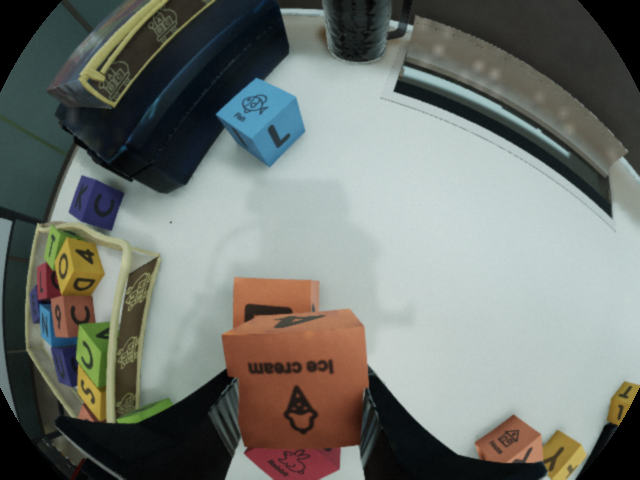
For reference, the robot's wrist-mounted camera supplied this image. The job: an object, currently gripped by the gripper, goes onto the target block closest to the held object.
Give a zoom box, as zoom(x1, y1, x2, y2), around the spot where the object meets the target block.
zoom(180, 200, 430, 450)
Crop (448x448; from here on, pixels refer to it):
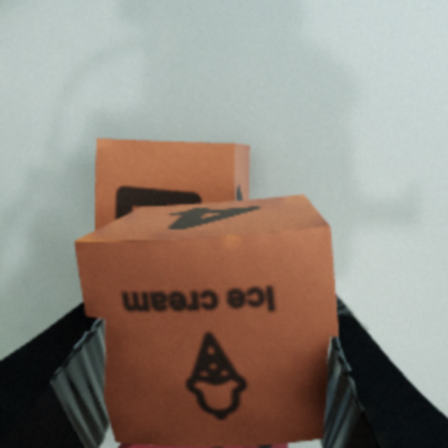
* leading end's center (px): (229, 280)
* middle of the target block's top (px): (160, 213)
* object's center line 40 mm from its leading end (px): (216, 336)
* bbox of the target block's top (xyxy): [95, 137, 235, 289]
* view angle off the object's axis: 19°
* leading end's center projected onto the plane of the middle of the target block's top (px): (235, 269)
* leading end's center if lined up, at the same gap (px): (148, 218)
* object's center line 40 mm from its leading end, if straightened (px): (202, 332)

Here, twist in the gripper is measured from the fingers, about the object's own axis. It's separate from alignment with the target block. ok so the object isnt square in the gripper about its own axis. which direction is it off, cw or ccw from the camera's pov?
ccw

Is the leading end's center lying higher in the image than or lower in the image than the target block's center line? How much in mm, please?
lower, 18 mm

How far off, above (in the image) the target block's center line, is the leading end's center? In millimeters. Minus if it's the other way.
-18

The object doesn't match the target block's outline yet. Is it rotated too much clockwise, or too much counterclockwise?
It's rotated too much counterclockwise.

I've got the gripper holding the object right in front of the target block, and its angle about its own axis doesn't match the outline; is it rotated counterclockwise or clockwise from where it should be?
It's rotated 6° counterclockwise from where it should be.
